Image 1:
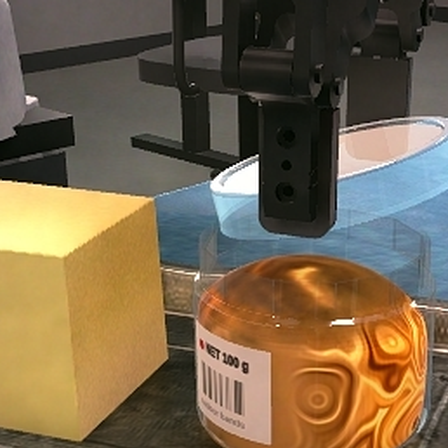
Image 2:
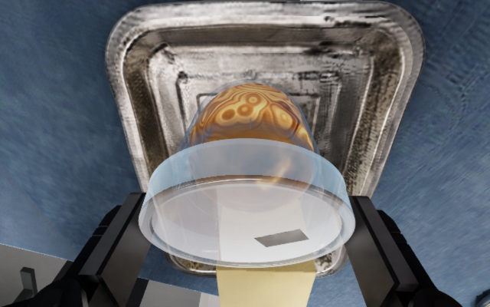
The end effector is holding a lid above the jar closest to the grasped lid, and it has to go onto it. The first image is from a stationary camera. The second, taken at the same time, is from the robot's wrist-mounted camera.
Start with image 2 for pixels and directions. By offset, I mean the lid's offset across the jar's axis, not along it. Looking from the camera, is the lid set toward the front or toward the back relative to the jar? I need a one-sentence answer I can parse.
It is set toward the front.

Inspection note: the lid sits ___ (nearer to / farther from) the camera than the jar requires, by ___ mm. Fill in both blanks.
Nearer to, 9 mm

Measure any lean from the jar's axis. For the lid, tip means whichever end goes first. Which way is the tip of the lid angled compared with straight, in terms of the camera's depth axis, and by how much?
Toward the camera, 15.0°

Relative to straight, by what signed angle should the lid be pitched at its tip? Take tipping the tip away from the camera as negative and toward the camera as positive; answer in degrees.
-15.0°

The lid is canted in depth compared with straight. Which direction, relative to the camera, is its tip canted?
Toward the camera
